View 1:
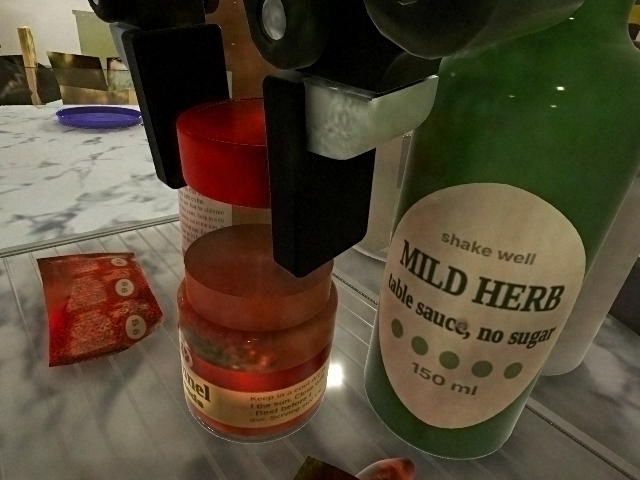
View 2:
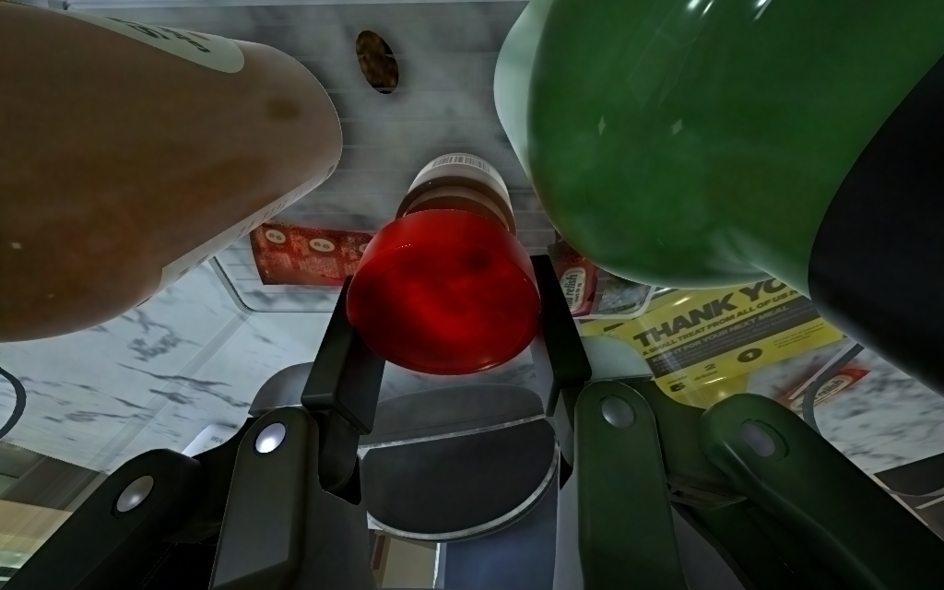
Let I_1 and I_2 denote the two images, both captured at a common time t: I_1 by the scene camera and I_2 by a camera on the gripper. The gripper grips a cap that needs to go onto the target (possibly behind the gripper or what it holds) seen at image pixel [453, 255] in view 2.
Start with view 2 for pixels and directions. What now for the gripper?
Tilt the cap's tail end 2° to the left and 5° toward the viewer, pivoting on its leading end. Shift the cap 3.7 mm away from the viewer. Then push it straight on.
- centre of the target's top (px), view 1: [261, 254]
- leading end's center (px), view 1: [277, 168]
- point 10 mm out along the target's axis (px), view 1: [262, 221]
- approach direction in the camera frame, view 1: [-0.09, 0.88, 0.46]
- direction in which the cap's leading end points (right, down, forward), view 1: [-0.03, 0.85, 0.53]
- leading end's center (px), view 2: [448, 288]
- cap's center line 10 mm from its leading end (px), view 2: [446, 315]
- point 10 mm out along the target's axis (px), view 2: [450, 271]
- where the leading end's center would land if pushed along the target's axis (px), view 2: [454, 245]
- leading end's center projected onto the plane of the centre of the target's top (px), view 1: [273, 252]
